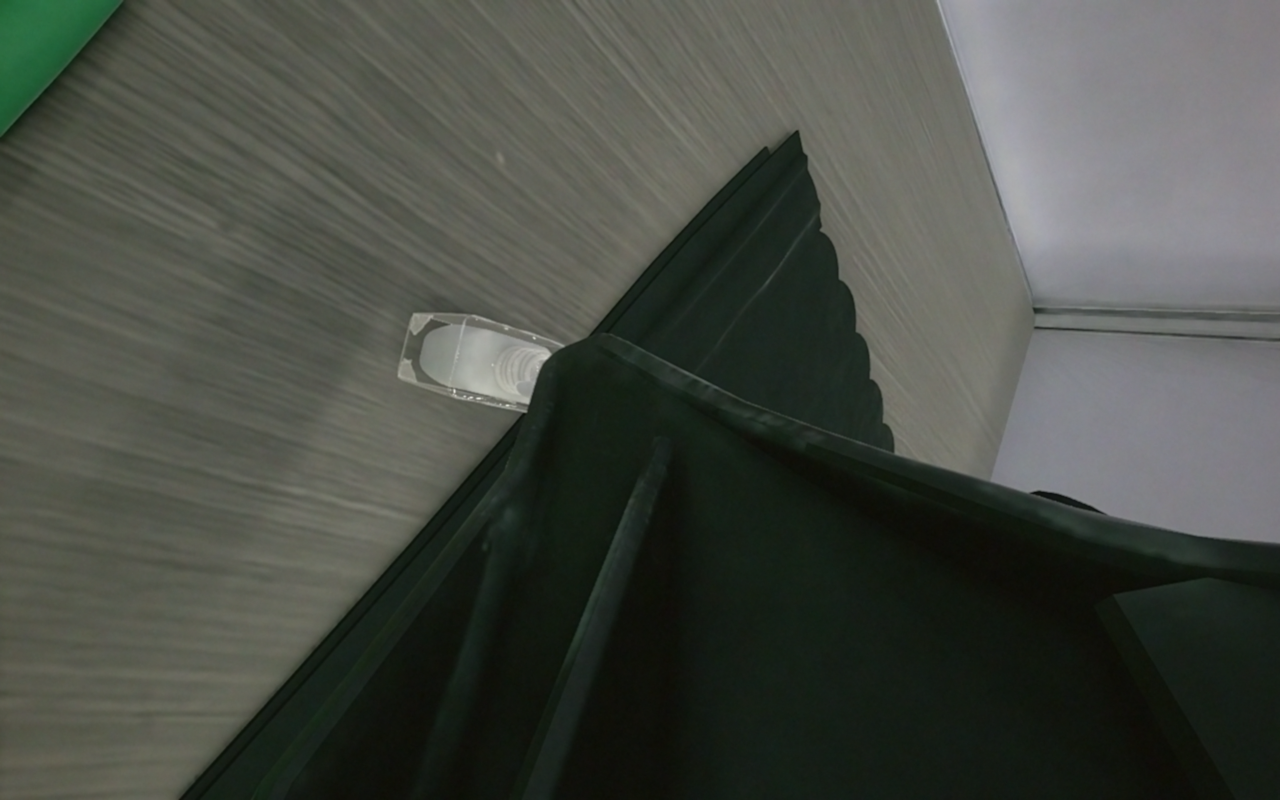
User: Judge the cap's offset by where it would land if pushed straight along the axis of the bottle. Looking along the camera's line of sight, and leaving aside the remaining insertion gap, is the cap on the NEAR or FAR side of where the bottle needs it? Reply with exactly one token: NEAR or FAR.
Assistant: NEAR
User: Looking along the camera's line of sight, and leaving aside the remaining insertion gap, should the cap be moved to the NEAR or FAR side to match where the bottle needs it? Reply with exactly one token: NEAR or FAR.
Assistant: FAR
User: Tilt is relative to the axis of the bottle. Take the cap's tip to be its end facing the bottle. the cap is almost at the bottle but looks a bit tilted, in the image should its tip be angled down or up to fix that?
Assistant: its tip should be angled down.
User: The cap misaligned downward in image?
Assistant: Yes
